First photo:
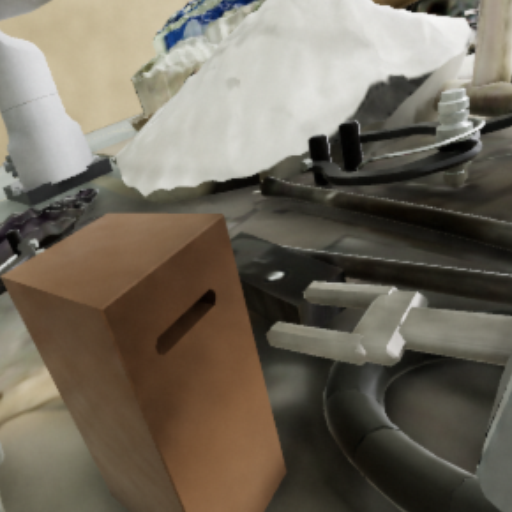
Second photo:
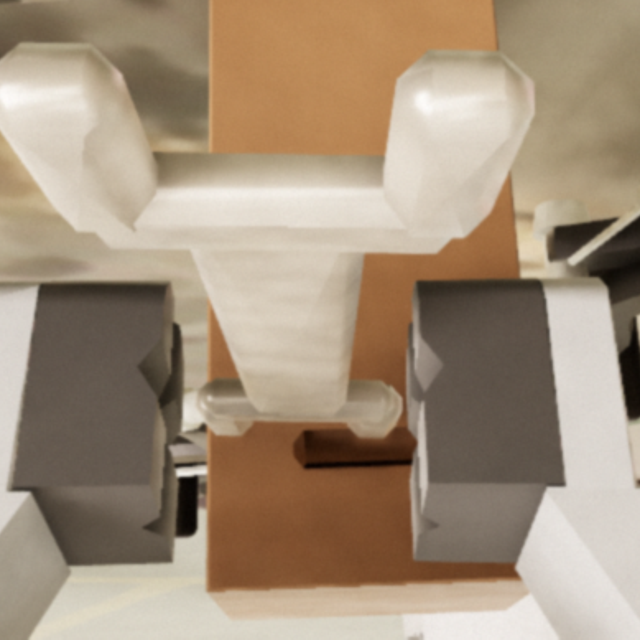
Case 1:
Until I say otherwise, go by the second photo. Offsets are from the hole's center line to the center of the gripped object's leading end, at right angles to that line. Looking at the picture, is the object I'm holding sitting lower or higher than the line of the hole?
lower

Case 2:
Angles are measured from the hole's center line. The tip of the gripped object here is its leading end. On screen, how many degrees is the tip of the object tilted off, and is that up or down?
5°, up

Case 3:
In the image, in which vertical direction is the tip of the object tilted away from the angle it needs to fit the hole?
Up

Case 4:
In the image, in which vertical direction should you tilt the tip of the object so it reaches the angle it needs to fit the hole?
Down

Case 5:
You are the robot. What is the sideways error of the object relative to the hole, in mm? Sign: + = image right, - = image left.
-9 mm

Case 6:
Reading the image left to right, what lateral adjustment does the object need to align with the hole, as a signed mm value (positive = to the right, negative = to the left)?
+9 mm

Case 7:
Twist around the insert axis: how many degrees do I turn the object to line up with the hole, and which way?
3°, counterclockwise

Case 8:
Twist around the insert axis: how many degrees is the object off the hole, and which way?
3°, clockwise

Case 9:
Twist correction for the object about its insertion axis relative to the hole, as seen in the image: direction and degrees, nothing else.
counterclockwise 3°
